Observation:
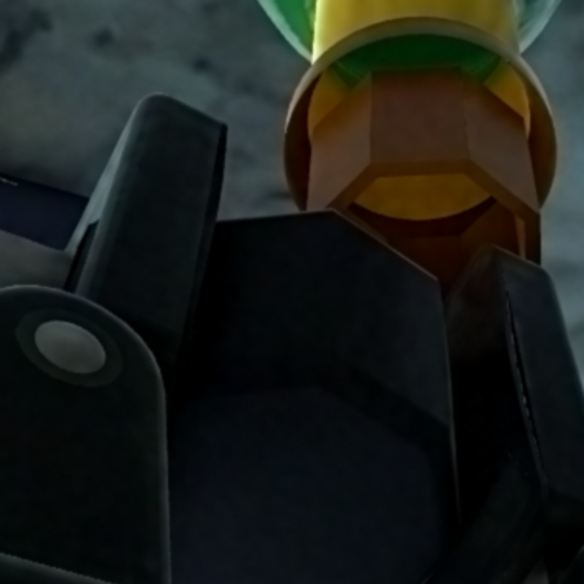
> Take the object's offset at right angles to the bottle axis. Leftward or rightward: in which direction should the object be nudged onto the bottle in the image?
Rightward
